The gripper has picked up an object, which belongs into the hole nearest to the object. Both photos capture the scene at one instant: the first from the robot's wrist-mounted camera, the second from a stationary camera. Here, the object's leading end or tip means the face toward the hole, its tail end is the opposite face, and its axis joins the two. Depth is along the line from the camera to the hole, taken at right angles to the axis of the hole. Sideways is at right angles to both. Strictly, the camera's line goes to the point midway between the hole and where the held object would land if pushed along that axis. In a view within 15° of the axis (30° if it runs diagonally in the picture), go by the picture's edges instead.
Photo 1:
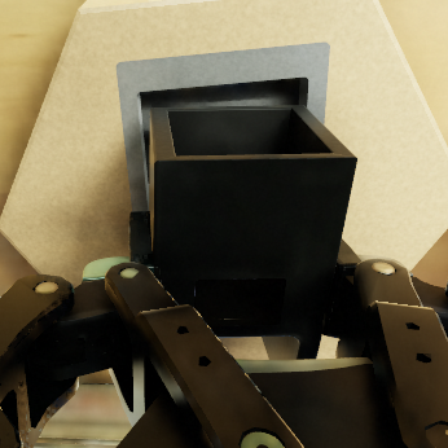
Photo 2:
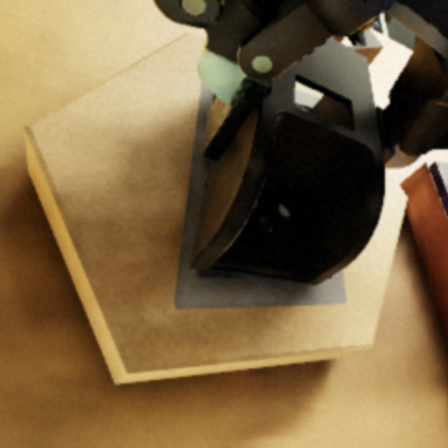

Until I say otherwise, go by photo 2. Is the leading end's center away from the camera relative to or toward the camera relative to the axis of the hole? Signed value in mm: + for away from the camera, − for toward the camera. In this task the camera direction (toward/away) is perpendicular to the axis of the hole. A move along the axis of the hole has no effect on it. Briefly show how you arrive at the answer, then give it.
Photo 2: leading end at (267, 173), hole at (269, 171)
Photo 1: leading end at (218, 229), hole at (224, 215)
Let g be the gap along the axis, d the offset away from photo 2's camera, and s the offset to the right in photo 2
s ≈ 0.1 mm
In photo 2 it looks -1.2 mm out along the axis: 0.62 g + 0.79 d = -1.2
In photo 1 it looks 4.3 mm out along the axis: 0.48 g - 0.67 d + 0.57 s = 4.3
Solving: g = 3.2 mm, d = -4.0 mm
Answer: -4.0
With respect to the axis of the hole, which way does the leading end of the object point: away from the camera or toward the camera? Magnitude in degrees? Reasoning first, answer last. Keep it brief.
Leading end at (267, 173)
30 mm back along its center line: (307, 131)
If it were straight, that would be at (302, 130)
The difference has a component of 2.8 px away from the camera
At about 2.02 px/mm, that's 2.8 / 2.02 = 1.4 mm
Its tail end leans asin(1.4 / 30) = 3° that way, so its leading end points toward the camera
Answer: Toward, 3°
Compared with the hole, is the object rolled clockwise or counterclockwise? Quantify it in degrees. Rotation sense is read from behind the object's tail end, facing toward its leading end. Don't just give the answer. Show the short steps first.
Across its leading end, its midline runs from (210, 156) to (315, 188)
Matched to the hole, that would run from (209, 160) to (315, 184)
So it's rolled about 5° clockwise
Answer: Clockwise, 5°
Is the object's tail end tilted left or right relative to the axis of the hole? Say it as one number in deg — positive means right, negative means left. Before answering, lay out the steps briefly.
Leading end at (267, 173)
30 mm back along its center line: (307, 131)
If it were straight, that would be at (302, 130)
The difference has a component of 4.8 px right
At about 2.97 px/mm, that's 4.8 / 2.97 = 1.6 mm
Its tail end leans asin(1.6 / 30) = 3° that way, so its leading end points left
Answer: 3
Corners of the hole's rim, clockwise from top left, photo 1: (136, 91), (308, 76), (295, 316), (158, 321)
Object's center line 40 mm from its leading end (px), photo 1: (240, 303)
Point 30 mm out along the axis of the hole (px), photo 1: (232, 266)
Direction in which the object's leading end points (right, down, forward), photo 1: [-0.01, -0.48, 0.88]
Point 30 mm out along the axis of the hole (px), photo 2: (303, 129)
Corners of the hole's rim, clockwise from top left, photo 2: (214, 78), (313, 108), (332, 279), (195, 276)
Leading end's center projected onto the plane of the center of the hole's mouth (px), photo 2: (264, 177)
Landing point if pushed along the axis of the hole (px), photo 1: (217, 225)
